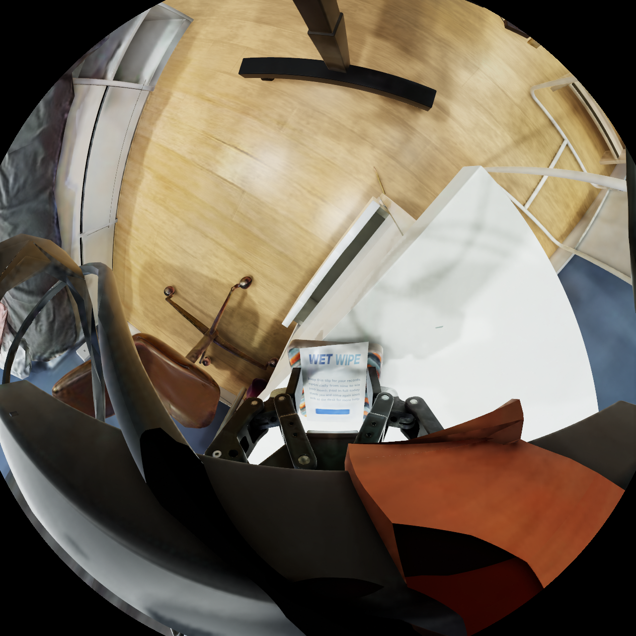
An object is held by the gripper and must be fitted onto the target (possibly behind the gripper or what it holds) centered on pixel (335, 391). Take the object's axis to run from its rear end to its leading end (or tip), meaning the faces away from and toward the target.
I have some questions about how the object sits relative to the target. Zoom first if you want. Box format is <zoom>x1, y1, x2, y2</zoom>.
<zoom>230, 250, 450, 470</zoom>
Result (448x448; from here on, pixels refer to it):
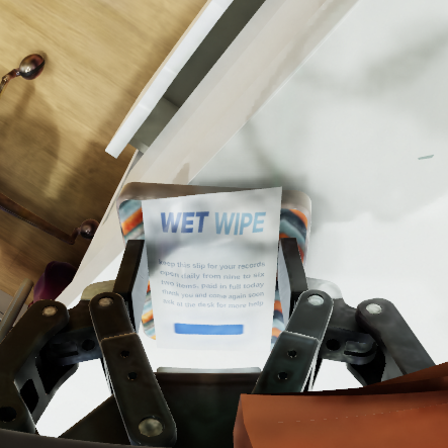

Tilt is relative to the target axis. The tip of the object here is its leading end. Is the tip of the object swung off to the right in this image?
No.

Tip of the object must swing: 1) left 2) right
2

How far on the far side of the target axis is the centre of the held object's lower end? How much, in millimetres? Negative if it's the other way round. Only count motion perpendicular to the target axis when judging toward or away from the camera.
-16.8

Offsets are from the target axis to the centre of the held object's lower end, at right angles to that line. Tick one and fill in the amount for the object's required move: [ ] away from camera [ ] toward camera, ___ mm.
Away from camera, 16.8 mm

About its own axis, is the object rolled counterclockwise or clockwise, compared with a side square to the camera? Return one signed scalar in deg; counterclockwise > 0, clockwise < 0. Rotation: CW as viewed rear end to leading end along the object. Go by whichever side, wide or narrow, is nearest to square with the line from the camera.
5

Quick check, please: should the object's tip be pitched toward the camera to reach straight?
Yes

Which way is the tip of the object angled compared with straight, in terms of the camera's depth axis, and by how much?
Away from the camera, 11°
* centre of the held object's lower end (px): (212, 279)
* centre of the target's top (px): (214, 287)
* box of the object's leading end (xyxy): [140, 191, 281, 349]
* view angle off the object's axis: 38°
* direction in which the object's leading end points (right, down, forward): [0.11, -0.37, 0.92]
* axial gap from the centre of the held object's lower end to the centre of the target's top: 10.1 mm
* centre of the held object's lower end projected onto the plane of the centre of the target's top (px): (215, 262)
